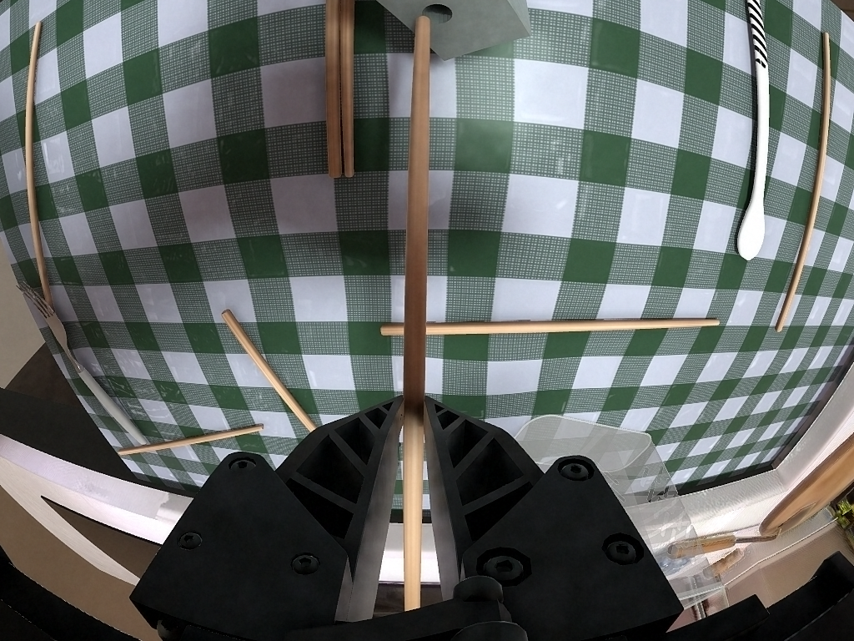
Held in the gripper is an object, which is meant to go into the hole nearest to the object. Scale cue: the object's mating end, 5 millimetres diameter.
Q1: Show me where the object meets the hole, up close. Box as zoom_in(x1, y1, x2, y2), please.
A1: zoom_in(370, 0, 470, 100)
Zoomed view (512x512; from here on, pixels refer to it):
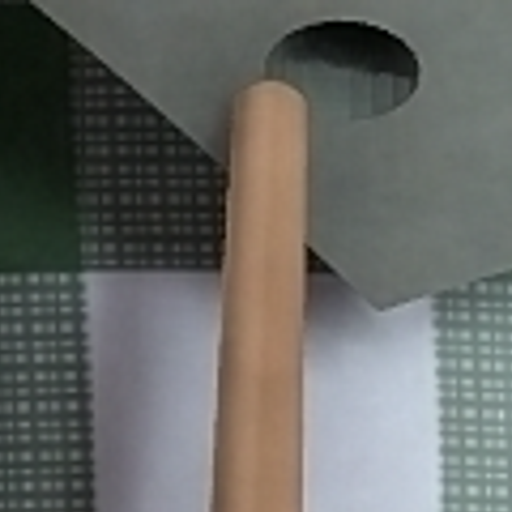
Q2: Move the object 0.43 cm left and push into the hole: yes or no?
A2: No. That move goes the wrong way. Swing the object's back end 9 degrees closer to the camera, pivoting on its leading end. Move the object 0.43 cm right. Then slide it straight in.
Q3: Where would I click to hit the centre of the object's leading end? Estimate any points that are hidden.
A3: (270, 92)
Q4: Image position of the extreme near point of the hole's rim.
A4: (344, 20)
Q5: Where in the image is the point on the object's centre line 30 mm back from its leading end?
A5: (257, 501)
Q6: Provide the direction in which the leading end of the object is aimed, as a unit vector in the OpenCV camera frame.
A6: [0.02, -0.99, -0.16]
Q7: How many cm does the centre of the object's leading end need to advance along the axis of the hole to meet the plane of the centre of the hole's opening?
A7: 0.23 cm
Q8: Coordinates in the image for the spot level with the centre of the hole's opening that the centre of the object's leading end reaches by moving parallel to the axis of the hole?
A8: (271, 68)
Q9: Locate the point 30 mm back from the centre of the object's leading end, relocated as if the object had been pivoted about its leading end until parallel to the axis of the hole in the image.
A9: (255, 462)
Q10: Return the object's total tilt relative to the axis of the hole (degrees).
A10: 9 degrees
